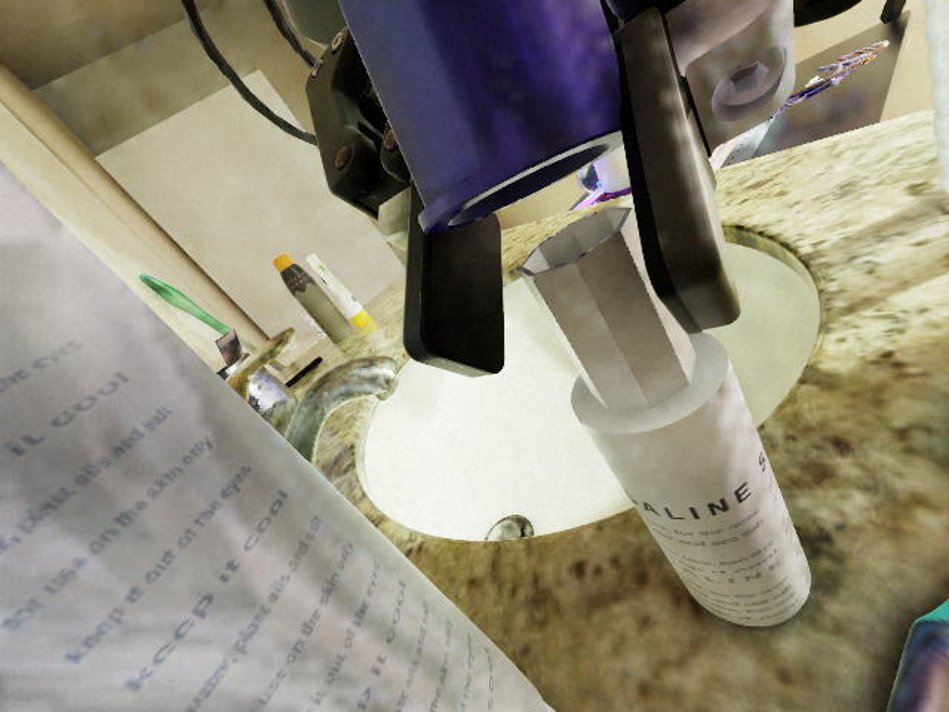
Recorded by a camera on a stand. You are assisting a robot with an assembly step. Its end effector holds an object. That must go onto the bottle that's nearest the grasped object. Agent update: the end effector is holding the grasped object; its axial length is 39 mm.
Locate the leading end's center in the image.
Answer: (525, 188)
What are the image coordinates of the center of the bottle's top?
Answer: (571, 240)
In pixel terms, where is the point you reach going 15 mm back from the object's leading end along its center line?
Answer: (488, 91)
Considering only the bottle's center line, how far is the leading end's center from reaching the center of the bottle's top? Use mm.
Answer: 14.2 mm
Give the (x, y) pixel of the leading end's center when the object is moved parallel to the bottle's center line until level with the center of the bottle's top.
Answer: (565, 263)
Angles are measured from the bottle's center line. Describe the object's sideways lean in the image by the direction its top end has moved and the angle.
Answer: Right, 7°
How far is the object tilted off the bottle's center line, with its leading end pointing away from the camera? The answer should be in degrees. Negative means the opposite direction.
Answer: -14
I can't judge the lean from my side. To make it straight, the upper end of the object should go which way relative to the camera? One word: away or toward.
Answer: toward
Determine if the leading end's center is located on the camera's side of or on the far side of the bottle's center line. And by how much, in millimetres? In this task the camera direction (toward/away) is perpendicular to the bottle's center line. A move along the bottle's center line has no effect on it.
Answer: 10.4 mm to the camera's side
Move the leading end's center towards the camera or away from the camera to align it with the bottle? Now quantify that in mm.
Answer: 10.4 mm away
